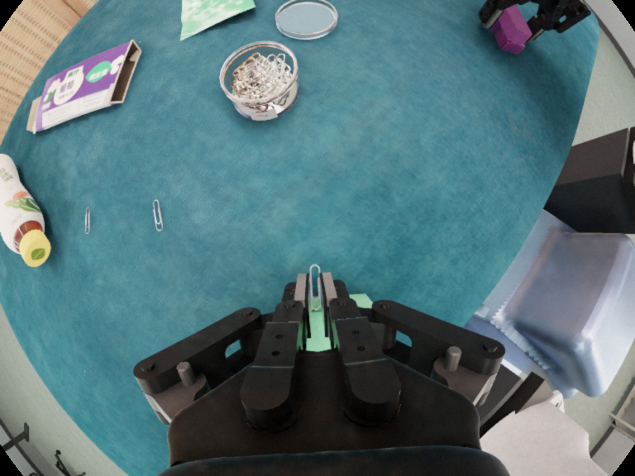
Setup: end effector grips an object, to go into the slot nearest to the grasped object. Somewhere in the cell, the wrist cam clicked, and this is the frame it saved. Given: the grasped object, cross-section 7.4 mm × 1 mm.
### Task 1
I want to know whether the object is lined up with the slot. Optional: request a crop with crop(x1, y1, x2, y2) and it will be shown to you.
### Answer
crop(270, 250, 370, 350)
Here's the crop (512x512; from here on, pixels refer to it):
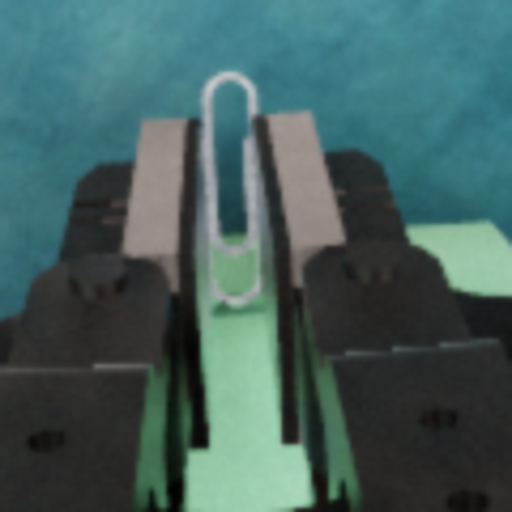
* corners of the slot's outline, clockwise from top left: (202, 293), (298, 290), (300, 303), (201, 306)
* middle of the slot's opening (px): (250, 298)
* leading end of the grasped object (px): (237, 304)
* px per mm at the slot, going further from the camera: 2.2

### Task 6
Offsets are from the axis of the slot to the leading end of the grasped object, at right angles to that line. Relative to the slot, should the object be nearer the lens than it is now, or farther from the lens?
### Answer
Farther

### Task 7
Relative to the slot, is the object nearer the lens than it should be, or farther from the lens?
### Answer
Nearer

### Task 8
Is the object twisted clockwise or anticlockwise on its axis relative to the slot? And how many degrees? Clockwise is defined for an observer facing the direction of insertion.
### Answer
Can't tell exactly from this view: probably between 5 degrees clockwise and 27 degrees anticlockwise. A closer look or another angle would help.
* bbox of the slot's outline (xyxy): [201, 290, 300, 306]
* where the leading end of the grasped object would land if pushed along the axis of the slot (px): (238, 318)

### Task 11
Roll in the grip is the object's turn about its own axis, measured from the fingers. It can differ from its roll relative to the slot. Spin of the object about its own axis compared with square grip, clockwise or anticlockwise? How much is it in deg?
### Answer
Hard to tell from this view: probably between 25 degrees clockwise and 8 degrees anticlockwise. I'd look again from closer, or from another side.
